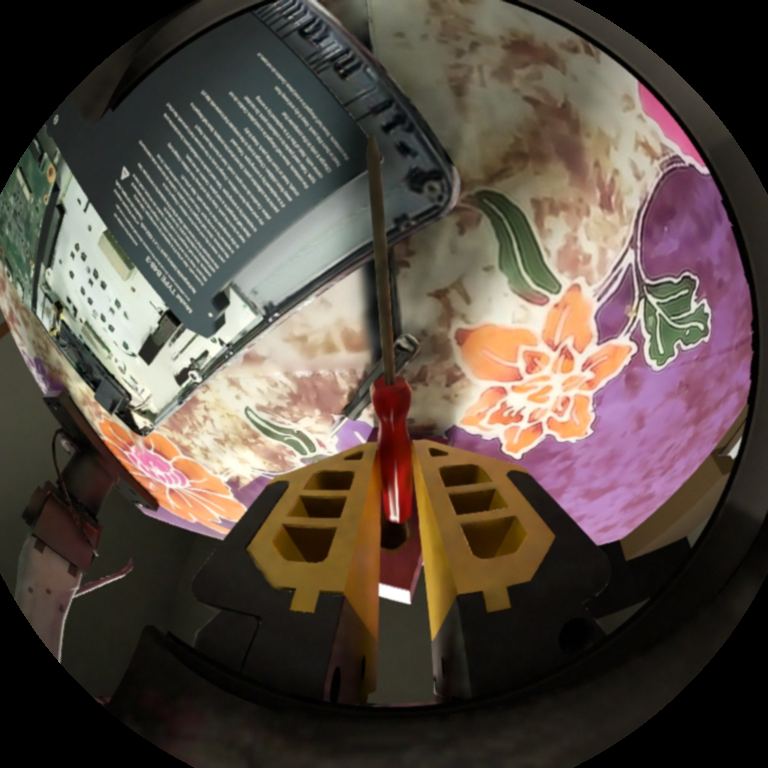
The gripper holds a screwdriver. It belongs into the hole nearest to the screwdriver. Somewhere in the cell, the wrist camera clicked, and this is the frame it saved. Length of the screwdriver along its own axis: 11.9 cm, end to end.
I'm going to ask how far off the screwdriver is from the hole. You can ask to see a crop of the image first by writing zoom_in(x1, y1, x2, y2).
zoom_in(330, 430, 480, 580)
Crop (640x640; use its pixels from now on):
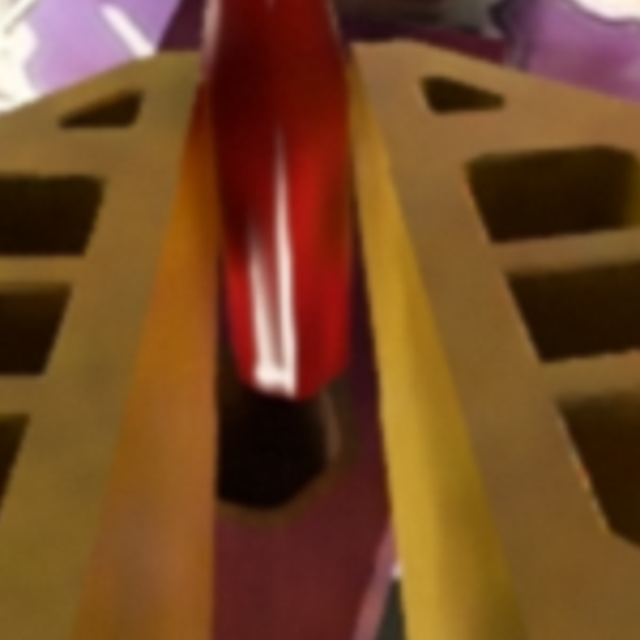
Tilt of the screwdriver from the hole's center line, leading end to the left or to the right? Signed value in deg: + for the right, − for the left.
-2
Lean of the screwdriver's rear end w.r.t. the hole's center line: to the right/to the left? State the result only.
Right
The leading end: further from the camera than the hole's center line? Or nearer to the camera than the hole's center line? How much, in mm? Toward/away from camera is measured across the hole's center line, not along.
2 mm further
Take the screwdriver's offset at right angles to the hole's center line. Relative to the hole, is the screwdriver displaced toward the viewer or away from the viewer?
Away from the viewer
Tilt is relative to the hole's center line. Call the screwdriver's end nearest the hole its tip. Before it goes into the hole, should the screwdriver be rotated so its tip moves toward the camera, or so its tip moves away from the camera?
It should be rotated so its tip moves away from the camera.
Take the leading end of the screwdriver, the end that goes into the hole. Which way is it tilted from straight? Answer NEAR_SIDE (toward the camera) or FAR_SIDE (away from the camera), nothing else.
NEAR_SIDE
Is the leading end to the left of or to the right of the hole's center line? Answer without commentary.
Right
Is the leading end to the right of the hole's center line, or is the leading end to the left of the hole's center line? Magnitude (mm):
4 mm right
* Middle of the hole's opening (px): (254, 430)
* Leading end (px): (292, 367)
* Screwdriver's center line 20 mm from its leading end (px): (283, 223)
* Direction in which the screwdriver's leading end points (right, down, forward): [0.07, 0.87, 0.49]
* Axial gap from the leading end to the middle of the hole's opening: 8 mm
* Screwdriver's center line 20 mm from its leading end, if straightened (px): (280, 256)
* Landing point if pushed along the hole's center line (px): (296, 404)
